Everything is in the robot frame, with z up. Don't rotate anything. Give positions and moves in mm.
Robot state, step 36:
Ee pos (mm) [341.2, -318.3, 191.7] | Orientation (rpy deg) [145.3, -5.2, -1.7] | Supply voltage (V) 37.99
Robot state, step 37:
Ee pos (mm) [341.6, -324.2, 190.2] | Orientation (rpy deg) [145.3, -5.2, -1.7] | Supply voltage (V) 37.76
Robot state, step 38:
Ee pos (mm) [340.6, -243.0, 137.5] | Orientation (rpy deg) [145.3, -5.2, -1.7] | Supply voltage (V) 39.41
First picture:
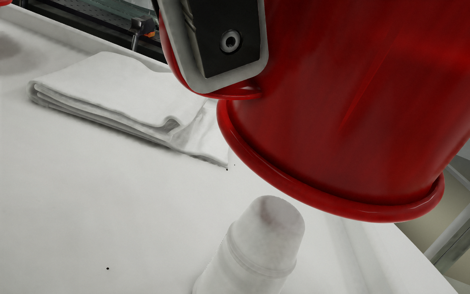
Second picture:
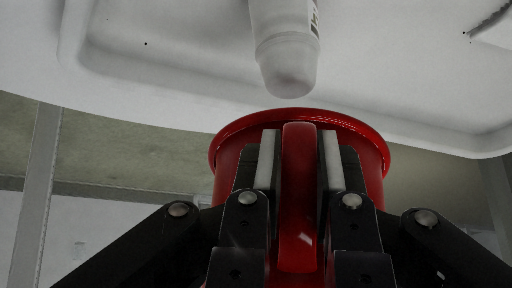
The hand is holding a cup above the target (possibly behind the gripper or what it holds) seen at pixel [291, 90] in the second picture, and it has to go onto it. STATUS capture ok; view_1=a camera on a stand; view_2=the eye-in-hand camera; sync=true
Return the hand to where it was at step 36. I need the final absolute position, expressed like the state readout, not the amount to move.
[341.2, -318.3, 191.7]
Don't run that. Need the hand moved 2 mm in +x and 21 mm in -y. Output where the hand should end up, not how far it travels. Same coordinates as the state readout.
[342.6, -264.0, 137.5]
